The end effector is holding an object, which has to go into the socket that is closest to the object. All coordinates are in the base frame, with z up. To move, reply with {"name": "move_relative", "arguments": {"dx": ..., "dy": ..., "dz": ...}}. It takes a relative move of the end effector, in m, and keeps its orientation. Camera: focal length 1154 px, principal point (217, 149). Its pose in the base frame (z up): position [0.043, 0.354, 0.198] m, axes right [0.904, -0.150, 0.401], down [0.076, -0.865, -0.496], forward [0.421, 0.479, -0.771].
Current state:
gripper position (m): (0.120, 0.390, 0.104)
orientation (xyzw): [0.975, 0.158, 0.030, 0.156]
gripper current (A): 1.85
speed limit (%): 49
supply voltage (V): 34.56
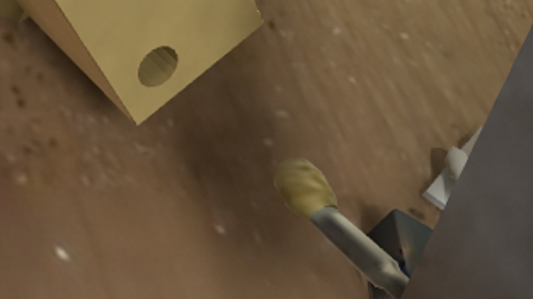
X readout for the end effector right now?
0.120 m
